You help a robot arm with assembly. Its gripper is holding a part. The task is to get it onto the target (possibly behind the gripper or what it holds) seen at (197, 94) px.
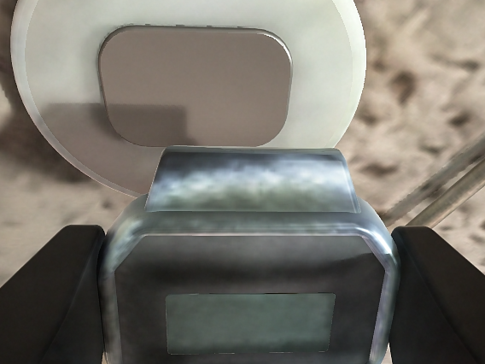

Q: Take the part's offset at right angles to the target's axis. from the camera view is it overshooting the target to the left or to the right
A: to the right

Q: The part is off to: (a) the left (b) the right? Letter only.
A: b

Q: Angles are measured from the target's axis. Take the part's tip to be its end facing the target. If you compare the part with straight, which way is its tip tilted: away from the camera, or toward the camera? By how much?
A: Away from the camera, 18 degrees

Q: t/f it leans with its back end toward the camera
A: true

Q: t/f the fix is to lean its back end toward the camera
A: false

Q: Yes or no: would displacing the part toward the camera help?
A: Yes

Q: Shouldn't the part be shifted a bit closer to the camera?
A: Yes
